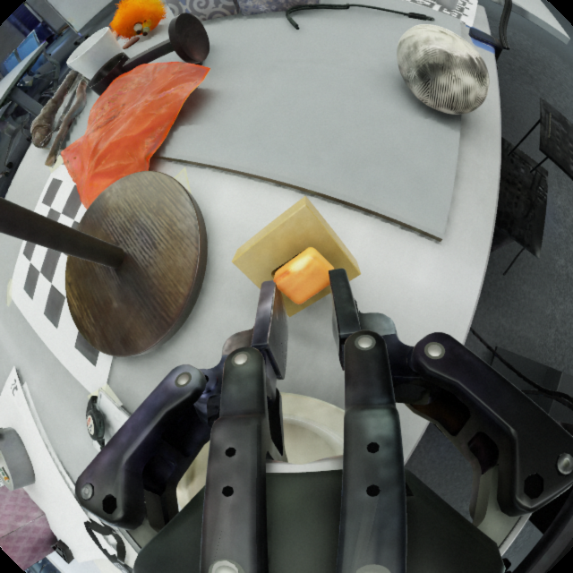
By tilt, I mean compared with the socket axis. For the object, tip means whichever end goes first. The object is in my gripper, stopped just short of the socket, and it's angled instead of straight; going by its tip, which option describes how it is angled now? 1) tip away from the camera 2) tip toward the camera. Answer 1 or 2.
1
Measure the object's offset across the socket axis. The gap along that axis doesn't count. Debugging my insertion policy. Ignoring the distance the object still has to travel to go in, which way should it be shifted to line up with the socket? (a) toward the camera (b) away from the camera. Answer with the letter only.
b
